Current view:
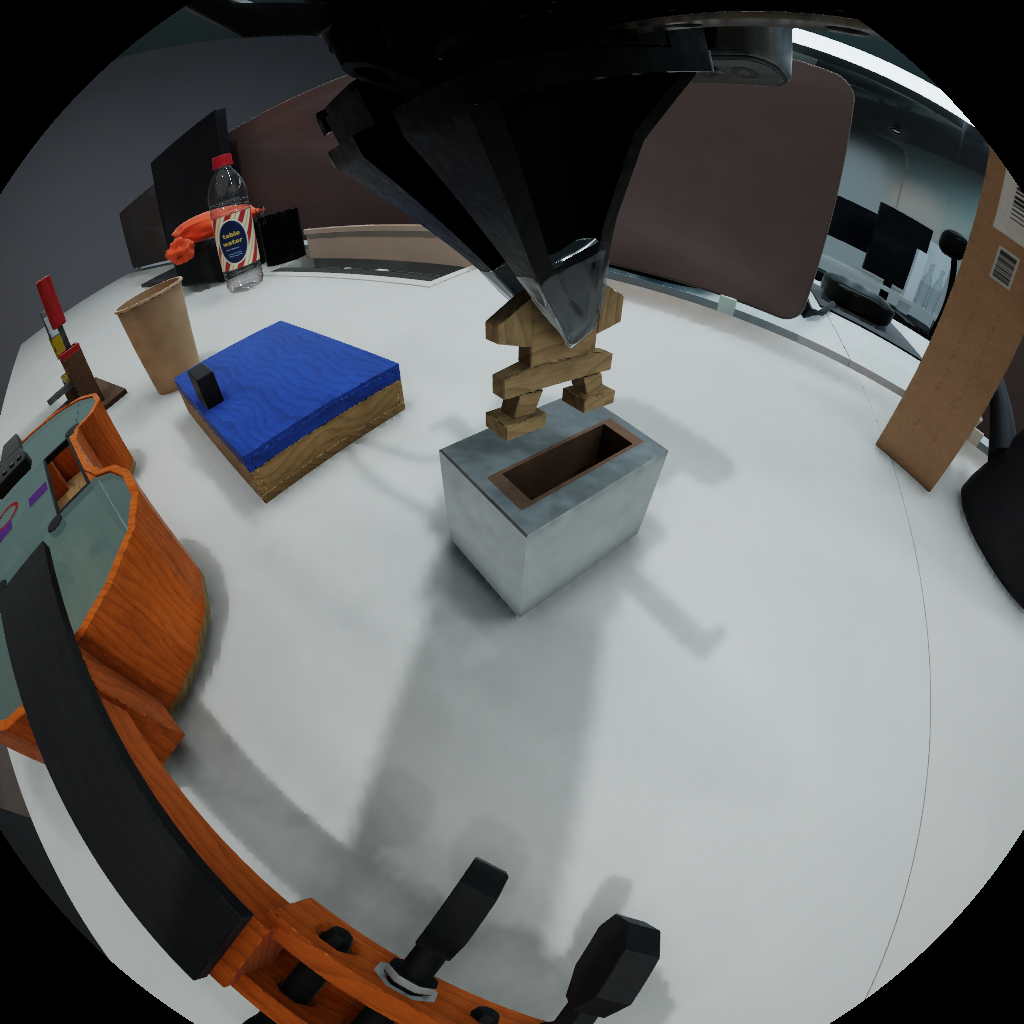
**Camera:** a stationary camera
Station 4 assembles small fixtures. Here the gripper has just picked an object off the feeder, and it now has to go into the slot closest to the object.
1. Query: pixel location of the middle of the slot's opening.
(572, 457)

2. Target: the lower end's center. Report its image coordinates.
(554, 413)

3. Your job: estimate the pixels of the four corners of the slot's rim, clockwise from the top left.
(501, 473), (603, 423), (632, 443), (531, 500)

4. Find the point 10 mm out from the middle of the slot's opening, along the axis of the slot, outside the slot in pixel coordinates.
(575, 434)

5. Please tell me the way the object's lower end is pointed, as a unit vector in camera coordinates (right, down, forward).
[-0.01, 0.74, 0.67]

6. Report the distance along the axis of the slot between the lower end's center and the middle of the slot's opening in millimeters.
17.7 mm

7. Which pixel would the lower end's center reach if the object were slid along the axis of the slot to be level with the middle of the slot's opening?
(549, 454)

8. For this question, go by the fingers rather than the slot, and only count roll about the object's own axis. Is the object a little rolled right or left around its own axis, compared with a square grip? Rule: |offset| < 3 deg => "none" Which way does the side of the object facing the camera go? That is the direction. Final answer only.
none

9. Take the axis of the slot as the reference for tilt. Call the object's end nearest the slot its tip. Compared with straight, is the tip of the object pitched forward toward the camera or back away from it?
The tip is pitched forward toward the camera.

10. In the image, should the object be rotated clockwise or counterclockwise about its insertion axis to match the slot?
counterclockwise

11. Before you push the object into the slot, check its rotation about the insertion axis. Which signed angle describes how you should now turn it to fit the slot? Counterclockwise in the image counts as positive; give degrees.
+2°
